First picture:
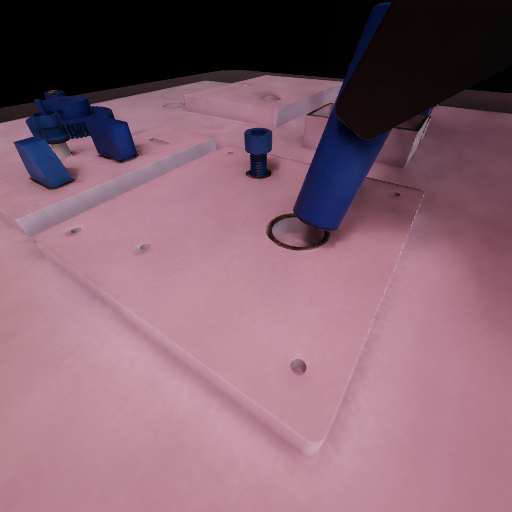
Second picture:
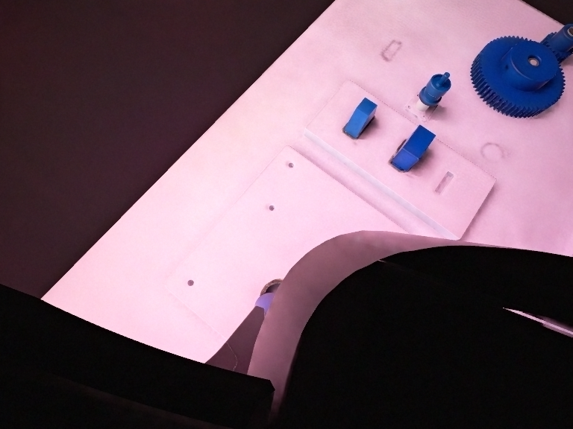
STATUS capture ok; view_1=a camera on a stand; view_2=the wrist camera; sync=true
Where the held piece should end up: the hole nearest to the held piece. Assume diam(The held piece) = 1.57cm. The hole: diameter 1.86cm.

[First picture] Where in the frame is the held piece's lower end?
(315, 218)

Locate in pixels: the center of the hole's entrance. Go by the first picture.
(298, 230)

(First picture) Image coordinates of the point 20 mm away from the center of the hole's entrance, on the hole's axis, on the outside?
(304, 176)

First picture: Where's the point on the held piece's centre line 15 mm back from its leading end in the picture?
(336, 173)

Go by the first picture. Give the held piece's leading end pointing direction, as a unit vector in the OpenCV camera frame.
[-0.27, 0.78, 0.57]

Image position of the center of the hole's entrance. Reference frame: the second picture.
(279, 299)

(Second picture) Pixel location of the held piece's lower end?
(269, 307)

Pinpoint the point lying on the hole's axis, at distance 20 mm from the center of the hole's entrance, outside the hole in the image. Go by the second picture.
(281, 299)

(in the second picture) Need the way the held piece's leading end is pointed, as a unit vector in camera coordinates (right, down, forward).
[-0.13, -0.02, 0.99]

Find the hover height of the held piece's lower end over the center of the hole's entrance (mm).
9

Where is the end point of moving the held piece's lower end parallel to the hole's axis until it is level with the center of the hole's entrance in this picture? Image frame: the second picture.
(269, 307)

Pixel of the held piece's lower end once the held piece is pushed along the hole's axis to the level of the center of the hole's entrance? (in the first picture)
(312, 239)

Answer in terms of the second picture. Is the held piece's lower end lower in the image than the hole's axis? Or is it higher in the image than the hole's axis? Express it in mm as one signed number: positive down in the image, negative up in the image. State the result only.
4

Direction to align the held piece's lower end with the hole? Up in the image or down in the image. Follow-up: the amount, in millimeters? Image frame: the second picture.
4 mm up

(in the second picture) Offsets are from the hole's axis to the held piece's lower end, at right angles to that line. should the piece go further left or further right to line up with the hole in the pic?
further right

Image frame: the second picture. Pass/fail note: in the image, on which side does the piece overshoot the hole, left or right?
Left

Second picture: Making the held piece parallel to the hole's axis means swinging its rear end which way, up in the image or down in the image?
up

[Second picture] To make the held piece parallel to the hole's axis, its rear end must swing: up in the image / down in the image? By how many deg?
17 deg up

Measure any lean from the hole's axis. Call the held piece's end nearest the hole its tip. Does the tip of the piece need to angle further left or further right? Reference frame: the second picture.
Further right

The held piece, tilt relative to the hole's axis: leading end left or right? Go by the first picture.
left
